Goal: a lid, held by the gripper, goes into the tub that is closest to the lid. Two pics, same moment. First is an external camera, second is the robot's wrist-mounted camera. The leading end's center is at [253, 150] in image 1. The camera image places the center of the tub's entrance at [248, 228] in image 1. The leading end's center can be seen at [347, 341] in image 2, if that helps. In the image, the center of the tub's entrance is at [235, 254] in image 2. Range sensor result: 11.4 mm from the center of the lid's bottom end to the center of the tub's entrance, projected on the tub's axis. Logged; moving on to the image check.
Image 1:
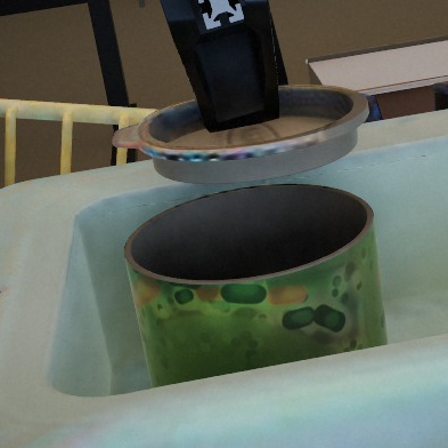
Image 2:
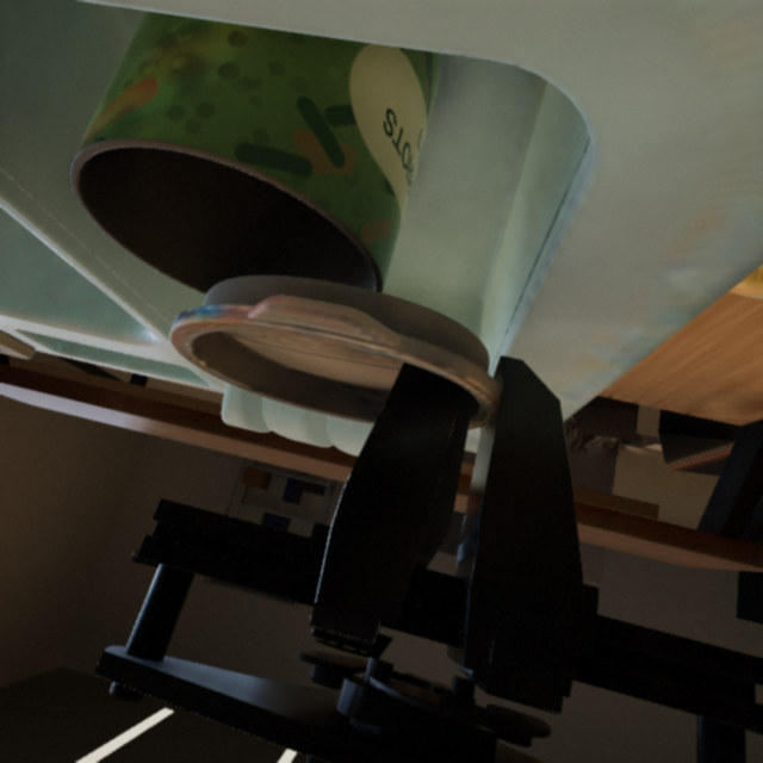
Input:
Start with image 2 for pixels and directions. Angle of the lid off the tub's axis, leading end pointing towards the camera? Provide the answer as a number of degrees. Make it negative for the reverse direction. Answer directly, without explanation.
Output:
0.3
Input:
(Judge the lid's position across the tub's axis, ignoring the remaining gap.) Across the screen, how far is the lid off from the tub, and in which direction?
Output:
26.6 mm to the right
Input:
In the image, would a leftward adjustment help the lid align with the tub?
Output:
Yes
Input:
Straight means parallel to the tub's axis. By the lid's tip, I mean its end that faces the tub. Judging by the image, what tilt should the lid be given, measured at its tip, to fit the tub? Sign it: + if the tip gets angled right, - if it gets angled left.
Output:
2.1°
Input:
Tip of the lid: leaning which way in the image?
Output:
Left
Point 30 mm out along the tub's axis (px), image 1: [229, 112]
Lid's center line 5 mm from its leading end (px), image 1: [250, 132]
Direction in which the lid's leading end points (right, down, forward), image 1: [0.12, 0.93, 0.34]
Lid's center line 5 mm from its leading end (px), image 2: [341, 364]
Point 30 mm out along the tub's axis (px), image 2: [184, 391]
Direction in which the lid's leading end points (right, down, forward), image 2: [0.21, -0.94, 0.26]
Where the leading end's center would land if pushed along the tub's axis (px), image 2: [361, 291]
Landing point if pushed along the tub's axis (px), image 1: [259, 190]
